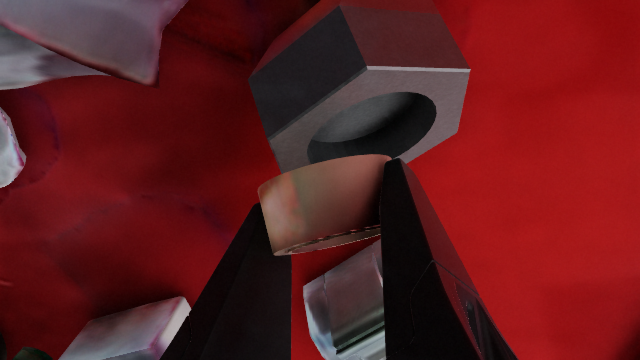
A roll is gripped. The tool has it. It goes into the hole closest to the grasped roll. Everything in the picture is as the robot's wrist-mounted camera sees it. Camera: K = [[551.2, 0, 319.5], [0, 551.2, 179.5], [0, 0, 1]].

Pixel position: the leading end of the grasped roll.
[324, 174]
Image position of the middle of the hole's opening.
[372, 136]
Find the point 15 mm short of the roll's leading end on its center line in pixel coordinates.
[339, 228]
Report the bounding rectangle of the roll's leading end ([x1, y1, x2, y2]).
[257, 149, 390, 195]
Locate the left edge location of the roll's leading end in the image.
[258, 193]
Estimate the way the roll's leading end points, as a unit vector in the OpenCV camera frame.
[-0.25, -0.94, 0.21]
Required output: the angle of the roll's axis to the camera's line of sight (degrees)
77°
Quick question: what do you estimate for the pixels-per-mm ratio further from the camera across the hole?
1.7
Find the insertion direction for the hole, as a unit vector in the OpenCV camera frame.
[-0.30, -0.85, 0.44]
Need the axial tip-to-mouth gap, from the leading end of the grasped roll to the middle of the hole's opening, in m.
0.007 m
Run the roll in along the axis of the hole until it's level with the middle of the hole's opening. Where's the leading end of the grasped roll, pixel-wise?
[316, 153]
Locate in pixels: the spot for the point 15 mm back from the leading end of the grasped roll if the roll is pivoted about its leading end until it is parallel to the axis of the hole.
[342, 224]
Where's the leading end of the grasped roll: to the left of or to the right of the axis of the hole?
left
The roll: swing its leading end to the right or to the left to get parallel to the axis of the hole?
left
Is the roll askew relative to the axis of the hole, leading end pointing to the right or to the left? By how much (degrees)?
right, 6°
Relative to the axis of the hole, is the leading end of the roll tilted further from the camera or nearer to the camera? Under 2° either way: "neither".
nearer
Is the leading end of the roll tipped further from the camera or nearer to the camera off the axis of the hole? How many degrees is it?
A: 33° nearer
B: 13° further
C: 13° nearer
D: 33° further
C
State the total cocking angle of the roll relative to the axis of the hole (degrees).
14°
